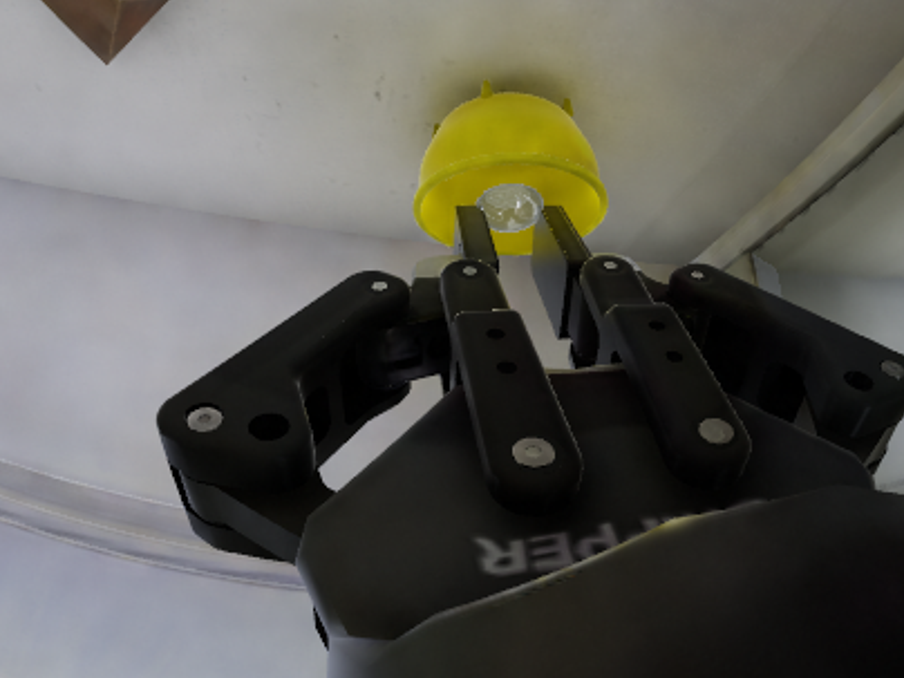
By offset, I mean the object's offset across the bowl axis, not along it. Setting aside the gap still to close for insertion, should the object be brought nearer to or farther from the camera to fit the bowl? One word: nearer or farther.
farther

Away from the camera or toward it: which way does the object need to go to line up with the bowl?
away
